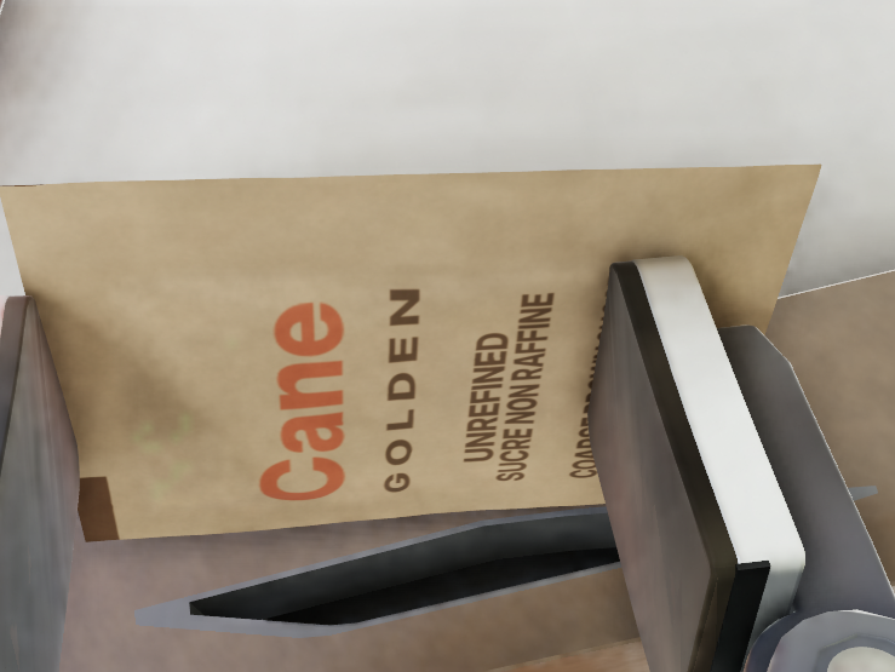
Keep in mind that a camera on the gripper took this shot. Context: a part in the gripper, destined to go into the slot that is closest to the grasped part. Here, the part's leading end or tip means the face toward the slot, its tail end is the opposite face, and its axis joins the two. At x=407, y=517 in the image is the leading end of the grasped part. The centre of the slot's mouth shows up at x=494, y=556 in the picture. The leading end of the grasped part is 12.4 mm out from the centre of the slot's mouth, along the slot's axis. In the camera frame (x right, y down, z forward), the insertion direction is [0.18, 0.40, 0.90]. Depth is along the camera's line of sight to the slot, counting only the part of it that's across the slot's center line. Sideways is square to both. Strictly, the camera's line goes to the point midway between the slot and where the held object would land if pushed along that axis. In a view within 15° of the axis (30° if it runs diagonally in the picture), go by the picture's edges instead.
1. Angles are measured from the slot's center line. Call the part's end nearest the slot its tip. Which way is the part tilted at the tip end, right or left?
Left
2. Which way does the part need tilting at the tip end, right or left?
Right
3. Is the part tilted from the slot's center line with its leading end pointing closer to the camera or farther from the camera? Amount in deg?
11 deg closer
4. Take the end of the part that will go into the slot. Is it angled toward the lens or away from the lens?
Toward the lens
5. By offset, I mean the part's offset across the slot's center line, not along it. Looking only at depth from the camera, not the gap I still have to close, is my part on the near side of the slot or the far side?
It's on the far side.
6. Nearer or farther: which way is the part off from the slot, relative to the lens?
Farther
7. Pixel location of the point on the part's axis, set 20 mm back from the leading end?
x=414, y=378
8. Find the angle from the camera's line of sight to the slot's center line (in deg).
22
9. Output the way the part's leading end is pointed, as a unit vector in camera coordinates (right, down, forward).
[-0.05, 0.66, 0.75]
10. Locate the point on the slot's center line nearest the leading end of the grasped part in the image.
x=476, y=514
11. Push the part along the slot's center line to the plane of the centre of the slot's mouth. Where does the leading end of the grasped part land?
x=430, y=558
